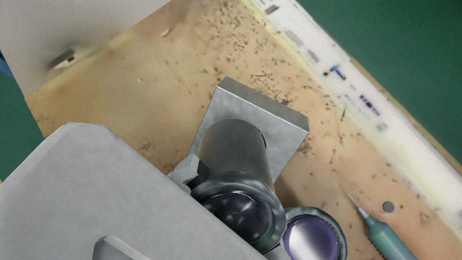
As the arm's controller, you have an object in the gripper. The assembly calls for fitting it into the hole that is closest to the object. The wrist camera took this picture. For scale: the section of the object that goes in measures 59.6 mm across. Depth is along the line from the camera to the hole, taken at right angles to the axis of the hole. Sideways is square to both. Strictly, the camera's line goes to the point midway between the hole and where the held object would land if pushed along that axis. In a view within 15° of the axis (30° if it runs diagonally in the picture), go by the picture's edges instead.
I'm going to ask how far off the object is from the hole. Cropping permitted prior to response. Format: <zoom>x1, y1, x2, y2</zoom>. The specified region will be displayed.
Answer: <zoom>110, 30, 340, 260</zoom>
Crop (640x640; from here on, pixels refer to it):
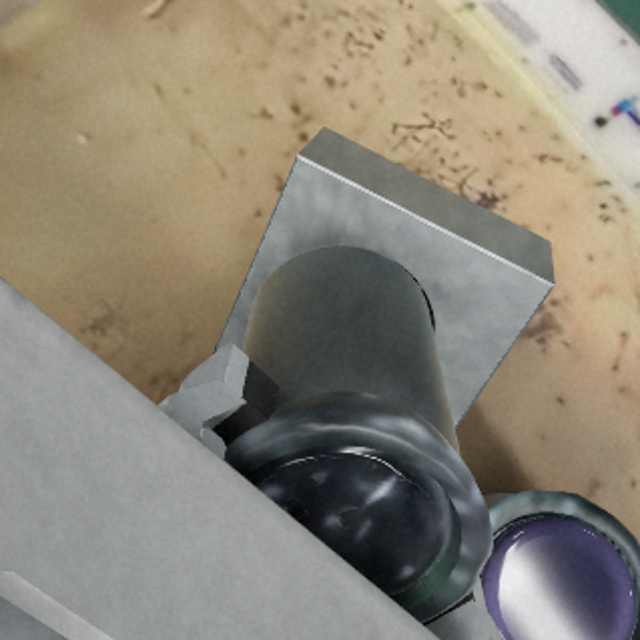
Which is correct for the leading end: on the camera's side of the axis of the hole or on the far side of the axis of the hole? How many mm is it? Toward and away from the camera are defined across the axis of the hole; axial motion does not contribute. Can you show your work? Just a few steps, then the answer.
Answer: Leading end at (339, 322), hole at (351, 323)
Gap along the axis ≈ 17.0 mm
Pushed straight in, it lands at (350, 299)
Its miss has a component of 21.4 px towards the camera
Scale that way ≈ 2.4 px/mm
Offset = 21.4 / 2.4 = 8.9 mm
=> Camera's side, 8.9 mm
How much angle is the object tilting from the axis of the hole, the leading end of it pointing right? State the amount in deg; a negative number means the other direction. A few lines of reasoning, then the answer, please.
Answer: Leading end at (339, 322)
50 mm back along its center line: (339, 413)
If it were straight, that would be at (300, 409)
The difference has a component of 37.3 px right
At about 3.65 px/mm, that's 37.3 / 3.65 = 10.2 mm
Its tail end leans asin(10.2 / 50) = 12° that way, so its leading end points left
=> -12
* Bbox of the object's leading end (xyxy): [253, 242, 426, 393]
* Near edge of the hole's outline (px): (381, 254)
